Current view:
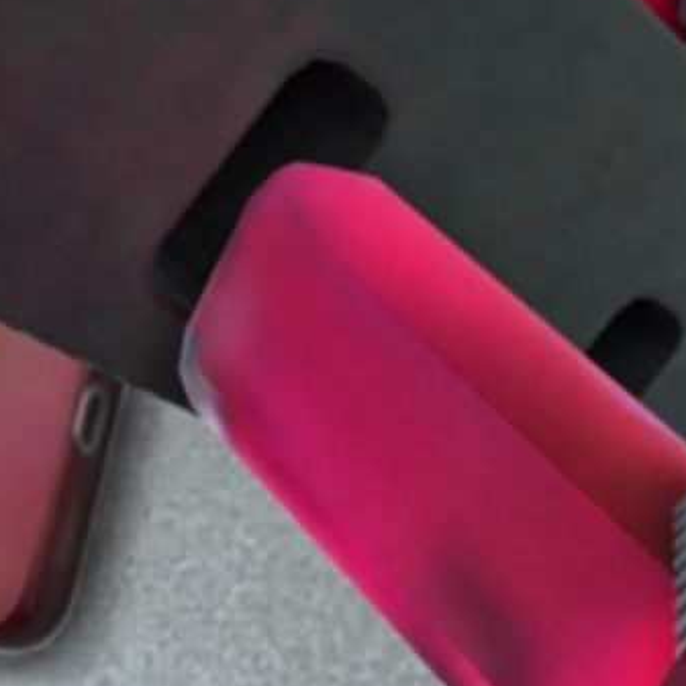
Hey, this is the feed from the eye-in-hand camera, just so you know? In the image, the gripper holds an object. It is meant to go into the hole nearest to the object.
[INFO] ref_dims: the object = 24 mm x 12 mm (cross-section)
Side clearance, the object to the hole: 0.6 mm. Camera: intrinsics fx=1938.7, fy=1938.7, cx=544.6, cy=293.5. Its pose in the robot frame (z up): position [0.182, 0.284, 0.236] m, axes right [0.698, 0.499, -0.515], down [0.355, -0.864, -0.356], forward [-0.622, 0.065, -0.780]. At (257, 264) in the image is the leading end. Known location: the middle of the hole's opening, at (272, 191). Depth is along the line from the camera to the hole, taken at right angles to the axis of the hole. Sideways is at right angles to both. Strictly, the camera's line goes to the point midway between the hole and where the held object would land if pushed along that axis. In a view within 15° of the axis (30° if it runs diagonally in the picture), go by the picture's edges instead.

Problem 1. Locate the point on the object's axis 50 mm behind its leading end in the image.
(631, 629)
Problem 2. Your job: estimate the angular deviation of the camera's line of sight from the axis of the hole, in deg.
43°
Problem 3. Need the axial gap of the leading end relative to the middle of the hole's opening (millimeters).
5 mm
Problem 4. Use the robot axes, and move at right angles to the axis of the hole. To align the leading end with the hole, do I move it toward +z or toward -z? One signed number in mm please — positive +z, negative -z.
-1
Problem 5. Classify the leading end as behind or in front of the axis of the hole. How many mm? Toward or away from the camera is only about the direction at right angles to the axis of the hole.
in front, 1 mm
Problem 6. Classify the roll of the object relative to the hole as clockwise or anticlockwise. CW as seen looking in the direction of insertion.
anticlockwise
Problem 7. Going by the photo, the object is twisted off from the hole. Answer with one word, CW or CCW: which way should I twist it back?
CW
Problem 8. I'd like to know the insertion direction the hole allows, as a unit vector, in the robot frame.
[-0.98, 0.18, 0.00]
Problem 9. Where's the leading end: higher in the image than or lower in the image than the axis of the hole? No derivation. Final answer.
lower
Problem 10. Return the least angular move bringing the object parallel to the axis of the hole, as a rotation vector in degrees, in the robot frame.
[0, -1, 0]
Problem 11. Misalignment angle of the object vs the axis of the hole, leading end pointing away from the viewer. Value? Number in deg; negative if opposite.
-1
